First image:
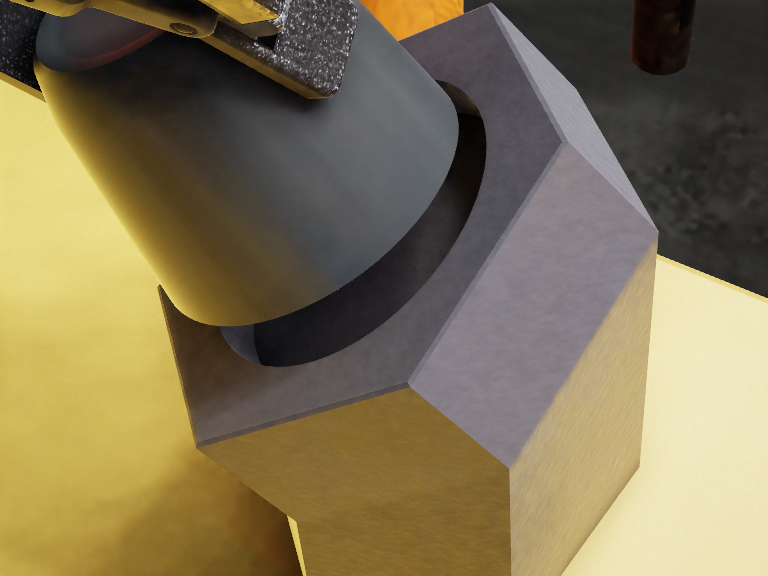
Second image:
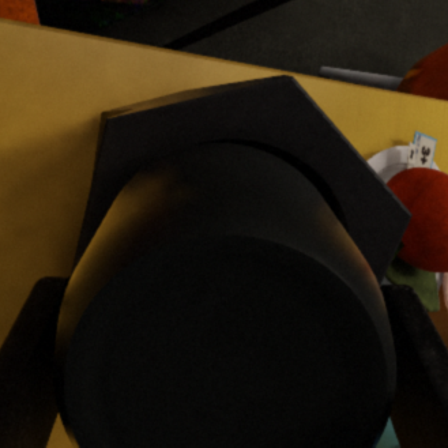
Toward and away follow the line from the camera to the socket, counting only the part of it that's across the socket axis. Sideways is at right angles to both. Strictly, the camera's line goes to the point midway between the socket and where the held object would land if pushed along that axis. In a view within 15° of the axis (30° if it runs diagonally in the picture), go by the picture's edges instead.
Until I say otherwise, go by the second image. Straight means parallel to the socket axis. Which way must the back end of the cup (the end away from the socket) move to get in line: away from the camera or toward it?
Away from the camera
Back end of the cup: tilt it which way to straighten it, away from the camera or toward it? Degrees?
Away from the camera, 9.0°
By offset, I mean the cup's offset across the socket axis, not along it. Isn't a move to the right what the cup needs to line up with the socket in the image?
Yes
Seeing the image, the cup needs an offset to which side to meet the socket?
The right
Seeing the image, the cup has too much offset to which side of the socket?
The left
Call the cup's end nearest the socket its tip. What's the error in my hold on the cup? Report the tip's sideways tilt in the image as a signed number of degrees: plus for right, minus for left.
-3.1°
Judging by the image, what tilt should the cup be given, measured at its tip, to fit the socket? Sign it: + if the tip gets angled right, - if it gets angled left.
3.1°
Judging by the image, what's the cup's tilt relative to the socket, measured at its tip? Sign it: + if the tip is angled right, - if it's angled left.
-3.1°
